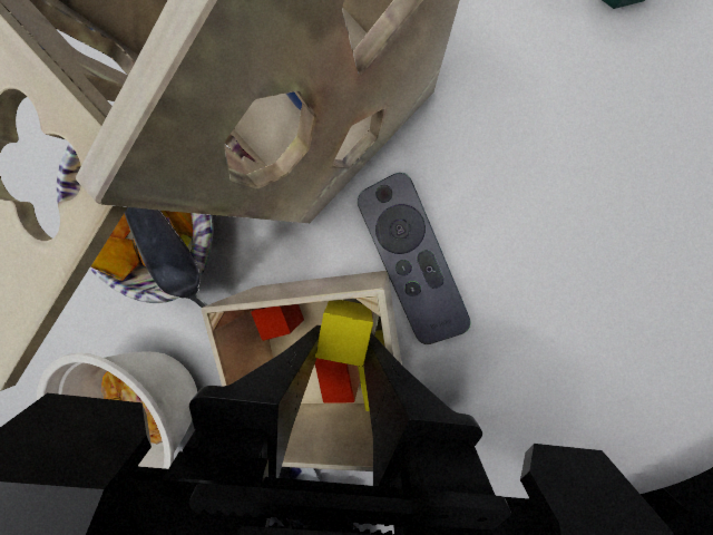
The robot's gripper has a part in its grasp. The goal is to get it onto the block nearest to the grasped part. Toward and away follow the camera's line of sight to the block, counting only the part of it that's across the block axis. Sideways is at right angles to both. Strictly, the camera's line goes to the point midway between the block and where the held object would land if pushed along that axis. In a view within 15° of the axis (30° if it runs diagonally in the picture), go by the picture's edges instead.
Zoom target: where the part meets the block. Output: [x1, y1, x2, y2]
[290, 270, 410, 390]
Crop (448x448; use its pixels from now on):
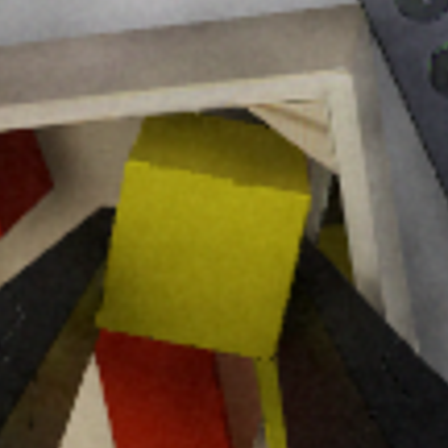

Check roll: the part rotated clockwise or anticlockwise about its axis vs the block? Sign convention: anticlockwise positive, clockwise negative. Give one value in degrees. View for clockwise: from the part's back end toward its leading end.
-2

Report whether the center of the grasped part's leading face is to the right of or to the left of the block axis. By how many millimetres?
7 mm left

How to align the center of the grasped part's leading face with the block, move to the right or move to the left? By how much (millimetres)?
7 mm right

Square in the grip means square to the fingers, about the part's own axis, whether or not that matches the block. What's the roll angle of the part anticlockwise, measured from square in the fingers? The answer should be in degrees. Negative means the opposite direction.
-2

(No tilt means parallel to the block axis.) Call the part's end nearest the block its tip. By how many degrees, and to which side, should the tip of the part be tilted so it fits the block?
9° to the right

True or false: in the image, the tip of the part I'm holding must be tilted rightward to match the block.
True

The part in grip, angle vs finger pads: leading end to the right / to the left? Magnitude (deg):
3° right
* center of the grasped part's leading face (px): (212, 189)
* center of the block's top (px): (256, 180)
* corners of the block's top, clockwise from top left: (198, 97), (342, 130), (314, 263), (176, 228)
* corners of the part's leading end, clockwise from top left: (150, 102), (303, 133), (271, 273), (123, 244)
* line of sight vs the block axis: 25°
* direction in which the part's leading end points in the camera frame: [0.02, -0.19, 0.98]
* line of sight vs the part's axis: 25°
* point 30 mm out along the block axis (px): (226, 251)
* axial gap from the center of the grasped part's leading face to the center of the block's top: 13 mm
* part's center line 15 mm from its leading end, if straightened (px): (192, 225)
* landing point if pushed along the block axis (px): (226, 163)
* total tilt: 9°
